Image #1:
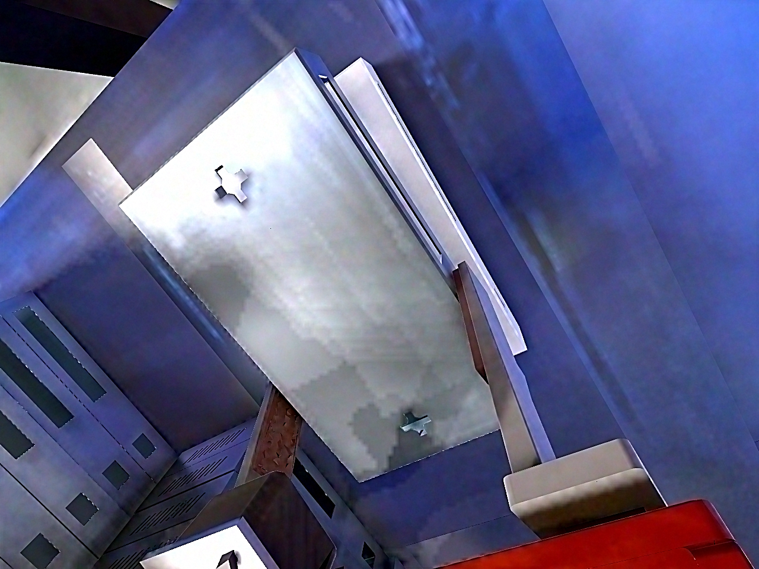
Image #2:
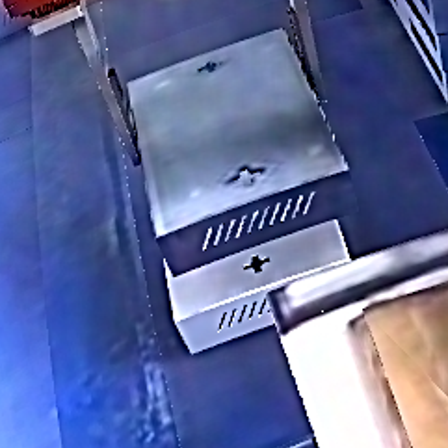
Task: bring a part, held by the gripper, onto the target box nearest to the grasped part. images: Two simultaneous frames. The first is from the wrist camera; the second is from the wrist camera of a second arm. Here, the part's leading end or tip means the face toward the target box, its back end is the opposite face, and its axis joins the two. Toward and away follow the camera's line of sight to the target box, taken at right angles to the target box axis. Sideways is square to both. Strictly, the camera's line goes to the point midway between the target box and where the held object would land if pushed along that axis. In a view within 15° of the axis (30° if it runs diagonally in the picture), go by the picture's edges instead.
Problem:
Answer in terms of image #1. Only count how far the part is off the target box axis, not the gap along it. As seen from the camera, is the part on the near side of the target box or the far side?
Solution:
far
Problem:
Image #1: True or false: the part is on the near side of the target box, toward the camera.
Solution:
False
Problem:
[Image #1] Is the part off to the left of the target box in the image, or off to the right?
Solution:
It's off to the left.
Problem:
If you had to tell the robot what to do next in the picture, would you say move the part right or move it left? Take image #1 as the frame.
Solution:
I'd say move it right.
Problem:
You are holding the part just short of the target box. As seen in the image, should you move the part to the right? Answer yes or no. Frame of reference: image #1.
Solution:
Yes
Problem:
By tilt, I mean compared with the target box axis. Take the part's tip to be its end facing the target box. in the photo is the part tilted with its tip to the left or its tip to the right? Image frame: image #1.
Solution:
left
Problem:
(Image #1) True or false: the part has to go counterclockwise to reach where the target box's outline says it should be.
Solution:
False.
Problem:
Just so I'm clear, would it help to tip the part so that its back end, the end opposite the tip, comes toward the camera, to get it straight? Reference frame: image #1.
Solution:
Yes
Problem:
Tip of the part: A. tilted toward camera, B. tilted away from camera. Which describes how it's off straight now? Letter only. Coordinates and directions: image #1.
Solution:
A
